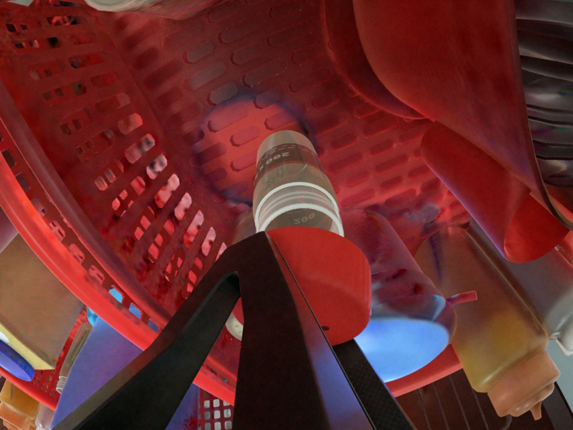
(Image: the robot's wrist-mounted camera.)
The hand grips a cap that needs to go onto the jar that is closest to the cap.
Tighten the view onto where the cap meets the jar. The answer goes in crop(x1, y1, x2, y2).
crop(160, 180, 370, 390)
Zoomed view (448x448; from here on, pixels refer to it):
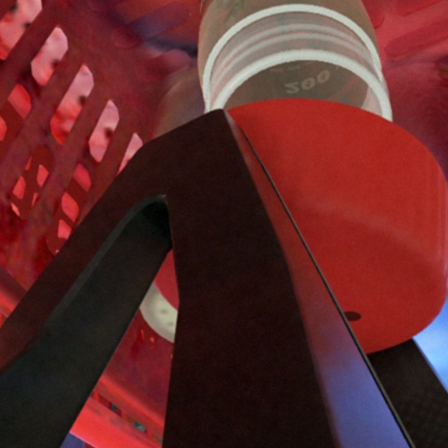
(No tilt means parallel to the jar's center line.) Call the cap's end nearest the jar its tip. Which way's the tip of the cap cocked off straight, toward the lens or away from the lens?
Toward
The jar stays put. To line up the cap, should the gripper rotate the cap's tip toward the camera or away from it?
Rotate the tip 5° away from the camera.
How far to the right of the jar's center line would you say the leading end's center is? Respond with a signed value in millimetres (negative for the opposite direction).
-0.9
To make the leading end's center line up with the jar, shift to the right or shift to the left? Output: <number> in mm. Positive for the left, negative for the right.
-0.9
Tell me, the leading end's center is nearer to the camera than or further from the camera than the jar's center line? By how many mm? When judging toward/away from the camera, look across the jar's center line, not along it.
Nearer, 3.3 mm
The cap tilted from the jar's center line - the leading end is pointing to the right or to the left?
Right
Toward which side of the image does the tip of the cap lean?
Right
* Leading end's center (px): [307, 203]
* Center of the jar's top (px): [301, 133]
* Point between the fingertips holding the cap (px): [280, 238]
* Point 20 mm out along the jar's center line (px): [314, 210]
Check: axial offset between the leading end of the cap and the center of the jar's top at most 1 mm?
No
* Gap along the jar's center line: 21.7 mm
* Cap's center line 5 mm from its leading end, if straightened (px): [311, 227]
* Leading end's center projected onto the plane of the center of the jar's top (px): [294, 120]
